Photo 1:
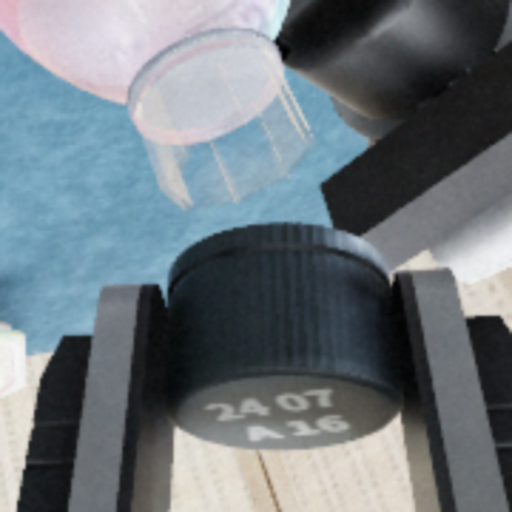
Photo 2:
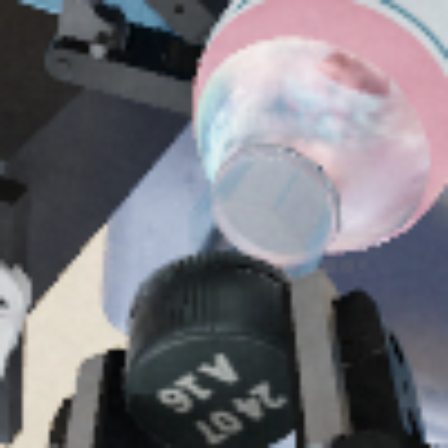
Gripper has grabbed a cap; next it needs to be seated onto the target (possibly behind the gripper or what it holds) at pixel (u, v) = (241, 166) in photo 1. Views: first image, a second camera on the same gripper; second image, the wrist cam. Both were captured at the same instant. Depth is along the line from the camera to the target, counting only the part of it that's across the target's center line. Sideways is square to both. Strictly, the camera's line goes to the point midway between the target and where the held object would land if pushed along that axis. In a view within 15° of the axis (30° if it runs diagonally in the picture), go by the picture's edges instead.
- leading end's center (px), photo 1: (278, 280)
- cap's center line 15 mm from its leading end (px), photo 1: (282, 387)
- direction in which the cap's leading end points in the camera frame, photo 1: [0.00, -0.74, 0.67]
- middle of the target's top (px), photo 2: (246, 251)
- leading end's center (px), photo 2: (219, 322)
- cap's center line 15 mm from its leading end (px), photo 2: (219, 383)
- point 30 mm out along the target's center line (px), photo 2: (181, 356)
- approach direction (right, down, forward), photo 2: [0.37, -0.45, 0.81]
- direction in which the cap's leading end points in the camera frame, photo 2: [0.00, -0.47, 0.88]
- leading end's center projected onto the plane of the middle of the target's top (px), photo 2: (258, 256)
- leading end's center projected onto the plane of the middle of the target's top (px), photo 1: (229, 167)
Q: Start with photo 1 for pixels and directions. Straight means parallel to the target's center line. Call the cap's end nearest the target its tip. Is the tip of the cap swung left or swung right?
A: It's swung right.
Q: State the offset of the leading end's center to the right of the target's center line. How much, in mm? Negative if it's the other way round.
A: -1.7
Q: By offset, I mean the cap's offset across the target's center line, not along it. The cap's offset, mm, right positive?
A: -1.7 mm
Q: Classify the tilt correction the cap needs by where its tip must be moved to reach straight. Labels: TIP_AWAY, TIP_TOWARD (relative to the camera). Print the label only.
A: TIP_TOWARD
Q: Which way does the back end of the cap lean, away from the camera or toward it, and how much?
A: Toward the camera, 11.8 degrees.
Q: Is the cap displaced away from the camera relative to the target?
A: No
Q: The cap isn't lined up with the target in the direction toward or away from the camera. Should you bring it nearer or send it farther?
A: Farther
